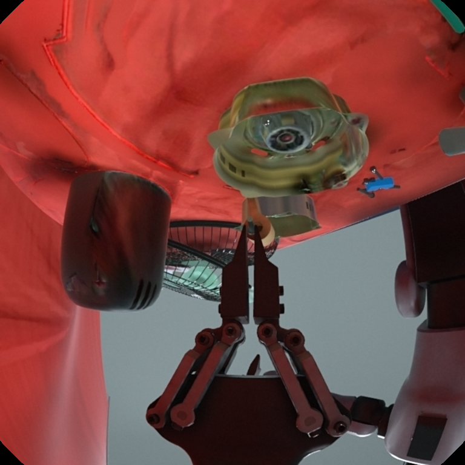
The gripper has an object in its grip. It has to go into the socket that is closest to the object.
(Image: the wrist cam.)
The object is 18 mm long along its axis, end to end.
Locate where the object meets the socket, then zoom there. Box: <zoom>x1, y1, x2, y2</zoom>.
<zoom>210, 190, 310, 290</zoom>
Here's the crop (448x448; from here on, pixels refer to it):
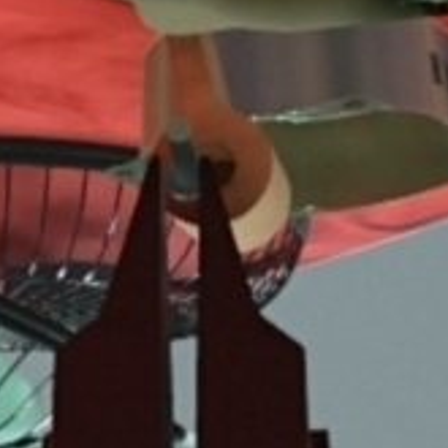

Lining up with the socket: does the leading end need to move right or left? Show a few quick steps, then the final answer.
Leading end at (188, 184), socket at (210, 165)
Gap along the axis ≈ 4.1 mm
Pushed straight in, it lands at (194, 191)
Its miss has a component of 16.6 px left
Scale that way ≈ 6.42 px/mm
Offset = 16.6 / 6.42 = 2.6 mm
=> right

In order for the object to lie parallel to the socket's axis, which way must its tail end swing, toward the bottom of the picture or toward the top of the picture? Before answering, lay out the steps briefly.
Leading end at (188, 184)
10 mm back along its center line: (183, 155)
If it were straight, that would be at (171, 165)
The difference has a component of 8.9 px toward the top of the picture
At about 6.89 px/mm, that's 8.9 / 6.89 = 1.3 mm
Its tail end leans asin(1.3 / 10) = 7° that way, so its leading end points toward the bottom of the picture
=> down

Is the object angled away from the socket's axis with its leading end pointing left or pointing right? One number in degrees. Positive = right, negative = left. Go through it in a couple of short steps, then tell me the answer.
Leading end at (188, 184)
10 mm back along its center line: (183, 155)
If it were straight, that would be at (171, 165)
The difference has a component of 11.4 px right
At about 7.02 px/mm, that's 11.4 / 7.02 = 1.6 mm
Its tail end leans asin(1.6 / 10) = 9° that way, so its leading end points left
=> -9

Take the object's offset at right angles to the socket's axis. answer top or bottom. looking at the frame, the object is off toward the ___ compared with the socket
bottom

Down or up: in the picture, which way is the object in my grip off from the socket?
down
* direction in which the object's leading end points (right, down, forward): [0.15, 0.39, 0.91]
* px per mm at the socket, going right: 6.4
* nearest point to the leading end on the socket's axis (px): (204, 158)
